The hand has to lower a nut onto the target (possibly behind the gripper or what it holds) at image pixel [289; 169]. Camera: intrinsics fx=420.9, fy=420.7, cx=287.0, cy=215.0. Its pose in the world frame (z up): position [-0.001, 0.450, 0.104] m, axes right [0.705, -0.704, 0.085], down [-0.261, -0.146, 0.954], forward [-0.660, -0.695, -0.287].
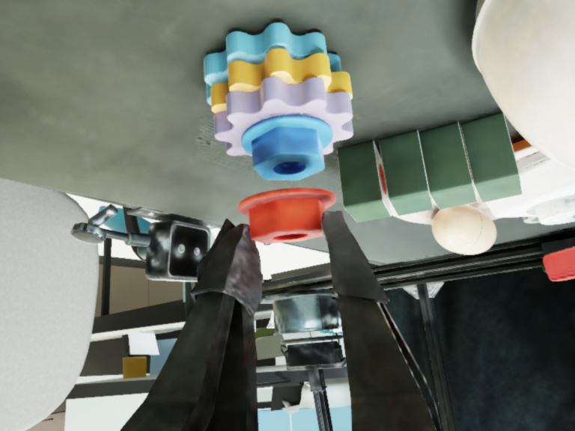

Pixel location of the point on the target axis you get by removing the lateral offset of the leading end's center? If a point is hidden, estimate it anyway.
[293, 203]
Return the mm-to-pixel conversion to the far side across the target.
1.1
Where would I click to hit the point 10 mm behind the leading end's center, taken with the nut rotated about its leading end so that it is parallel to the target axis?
[289, 228]
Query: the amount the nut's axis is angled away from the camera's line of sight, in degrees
76
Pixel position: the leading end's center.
[286, 200]
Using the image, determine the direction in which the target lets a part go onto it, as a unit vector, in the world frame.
[0.00, 0.00, -1.00]
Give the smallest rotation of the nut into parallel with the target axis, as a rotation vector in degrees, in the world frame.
[-4, 3, 0]
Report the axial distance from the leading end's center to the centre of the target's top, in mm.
13
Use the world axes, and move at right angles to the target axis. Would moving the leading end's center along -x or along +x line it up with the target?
-x
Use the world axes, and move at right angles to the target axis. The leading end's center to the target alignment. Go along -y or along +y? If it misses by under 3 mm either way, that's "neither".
-y
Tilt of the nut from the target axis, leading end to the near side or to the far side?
near side
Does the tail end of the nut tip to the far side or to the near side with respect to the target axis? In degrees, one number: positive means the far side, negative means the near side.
5
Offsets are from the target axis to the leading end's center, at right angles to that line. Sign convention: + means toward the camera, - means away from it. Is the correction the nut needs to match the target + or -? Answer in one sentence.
The correction is -.
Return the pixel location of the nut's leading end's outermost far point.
[287, 210]
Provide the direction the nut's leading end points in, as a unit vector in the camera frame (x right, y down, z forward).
[-0.10, -0.97, 0.20]
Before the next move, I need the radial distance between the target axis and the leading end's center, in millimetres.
5
